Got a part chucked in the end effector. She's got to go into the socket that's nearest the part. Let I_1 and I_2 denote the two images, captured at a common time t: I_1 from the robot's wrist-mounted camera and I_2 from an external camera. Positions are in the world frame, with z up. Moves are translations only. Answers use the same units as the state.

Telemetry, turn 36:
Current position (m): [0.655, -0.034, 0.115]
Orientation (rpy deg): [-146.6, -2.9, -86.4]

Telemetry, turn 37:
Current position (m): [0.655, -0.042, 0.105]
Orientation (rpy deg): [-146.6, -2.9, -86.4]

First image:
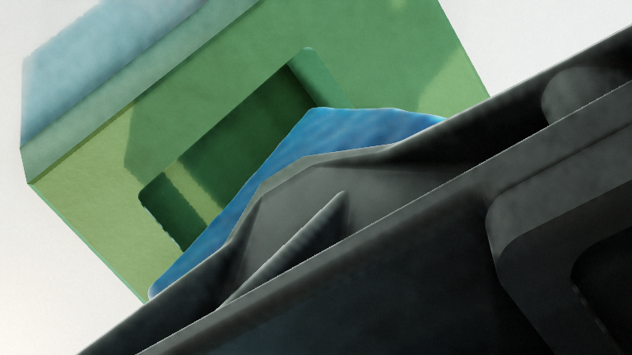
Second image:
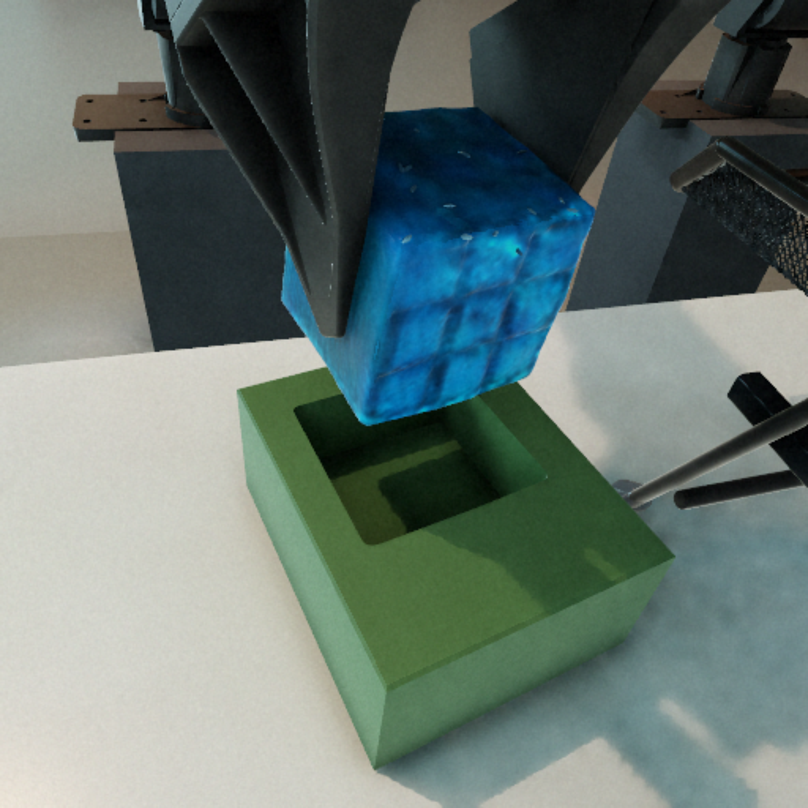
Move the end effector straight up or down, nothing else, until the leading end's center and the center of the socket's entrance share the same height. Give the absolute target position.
[0.655, -0.042, 0.070]
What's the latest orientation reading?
[-146.6, -2.9, -86.4]
